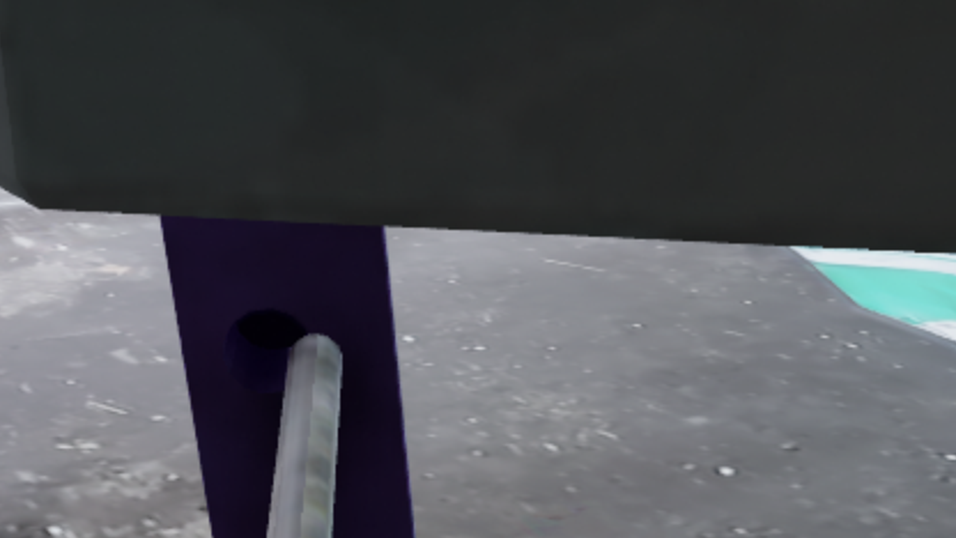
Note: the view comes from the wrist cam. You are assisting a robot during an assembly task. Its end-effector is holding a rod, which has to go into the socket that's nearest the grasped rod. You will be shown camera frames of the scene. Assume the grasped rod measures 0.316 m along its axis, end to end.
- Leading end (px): x=315, y=350
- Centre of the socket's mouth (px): x=267, y=351
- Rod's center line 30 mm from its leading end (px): x=308, y=471
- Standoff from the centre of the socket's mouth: 0.4 mm
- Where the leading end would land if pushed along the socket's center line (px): x=315, y=349
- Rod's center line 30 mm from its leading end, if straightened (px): x=309, y=428

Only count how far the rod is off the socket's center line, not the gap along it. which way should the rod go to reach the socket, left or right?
left

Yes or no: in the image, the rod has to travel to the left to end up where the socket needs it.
Yes

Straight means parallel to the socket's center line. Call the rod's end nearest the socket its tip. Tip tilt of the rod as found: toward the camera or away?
As found, the tip is tilted 11° toward the camera.

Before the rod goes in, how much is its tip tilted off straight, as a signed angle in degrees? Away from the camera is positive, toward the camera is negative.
-11°

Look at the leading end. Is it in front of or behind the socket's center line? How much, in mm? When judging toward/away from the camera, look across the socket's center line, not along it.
In front, 1.1 mm

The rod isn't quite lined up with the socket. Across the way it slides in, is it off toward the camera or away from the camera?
toward
